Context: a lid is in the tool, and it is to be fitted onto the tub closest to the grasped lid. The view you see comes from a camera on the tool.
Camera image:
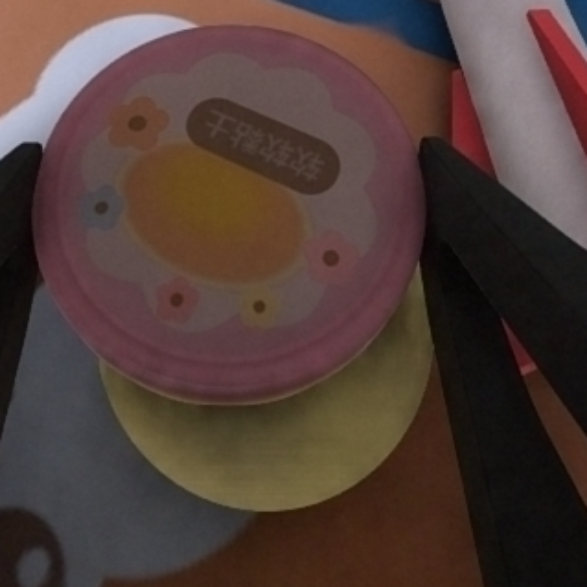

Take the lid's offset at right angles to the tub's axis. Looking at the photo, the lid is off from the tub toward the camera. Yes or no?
No
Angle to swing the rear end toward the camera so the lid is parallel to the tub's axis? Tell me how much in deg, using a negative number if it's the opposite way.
+1
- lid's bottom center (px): [230, 197]
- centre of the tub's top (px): [264, 299]
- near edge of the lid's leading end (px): [226, 409]
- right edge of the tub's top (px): [432, 298]
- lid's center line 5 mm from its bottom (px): [230, 182]
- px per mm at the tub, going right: 6.4
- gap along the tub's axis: 9.8 mm
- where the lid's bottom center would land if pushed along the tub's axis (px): [231, 224]
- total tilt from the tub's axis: 1°
